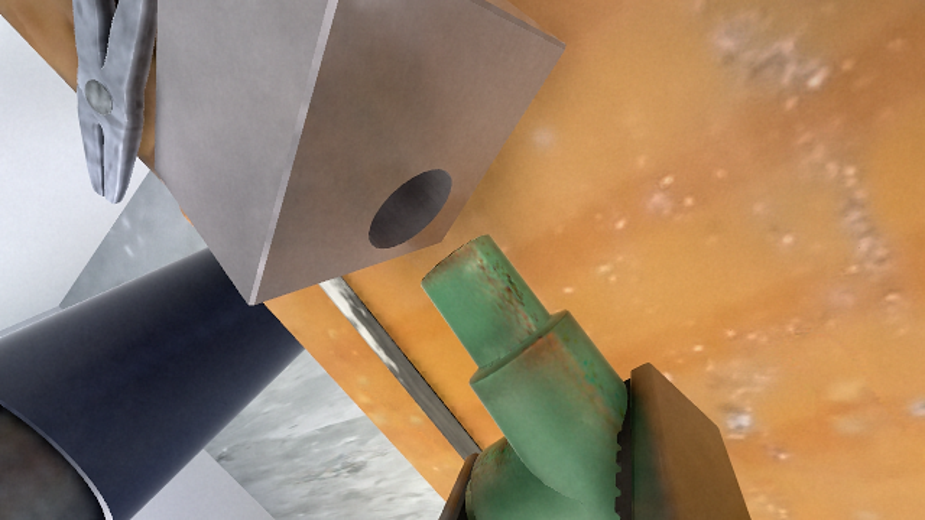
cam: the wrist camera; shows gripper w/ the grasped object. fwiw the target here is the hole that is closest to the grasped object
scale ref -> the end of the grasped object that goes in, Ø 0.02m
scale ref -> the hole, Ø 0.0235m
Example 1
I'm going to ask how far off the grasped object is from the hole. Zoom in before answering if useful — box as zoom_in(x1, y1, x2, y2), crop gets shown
zoom_in(340, 100, 760, 520)
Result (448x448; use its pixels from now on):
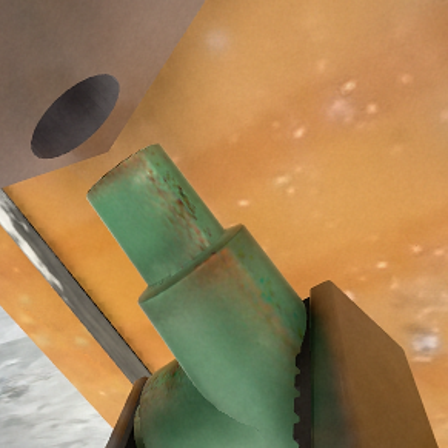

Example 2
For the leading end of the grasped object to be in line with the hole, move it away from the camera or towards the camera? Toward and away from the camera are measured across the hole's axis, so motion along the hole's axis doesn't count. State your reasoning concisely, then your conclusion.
Leading end at (122, 170), hole at (77, 118)
Gap along the axis ≈ 13.2 mm
Pushed straight in, it lands at (84, 129)
Its miss has a component of 12.8 px away from the camera
Scale that way ≈ 1.96 px/mm
Offset = 12.8 / 1.96 = 6.5 mm
Answer: towards

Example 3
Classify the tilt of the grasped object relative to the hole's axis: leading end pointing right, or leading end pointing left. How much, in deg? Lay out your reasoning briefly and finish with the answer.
Leading end at (122, 170)
50 mm back along its center line: (269, 369)
If it were straight, that would be at (299, 358)
The difference has a component of 29.3 px left
At about 5.2 px/mm, that's 29.3 / 5.2 = 5.6 mm
Its tail end leans asin(5.6 / 50) = 6° that way, so its leading end points right
Answer: 6° right

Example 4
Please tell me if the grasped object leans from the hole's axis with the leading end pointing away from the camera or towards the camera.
towards

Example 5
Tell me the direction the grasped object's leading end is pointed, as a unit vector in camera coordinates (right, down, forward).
[-0.59, -0.79, 0.16]

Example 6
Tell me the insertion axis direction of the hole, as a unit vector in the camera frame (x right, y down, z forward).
[-0.66, -0.70, 0.27]

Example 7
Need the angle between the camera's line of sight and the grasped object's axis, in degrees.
80

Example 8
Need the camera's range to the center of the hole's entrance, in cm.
8.7 cm

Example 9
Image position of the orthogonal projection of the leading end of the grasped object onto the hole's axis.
(117, 162)
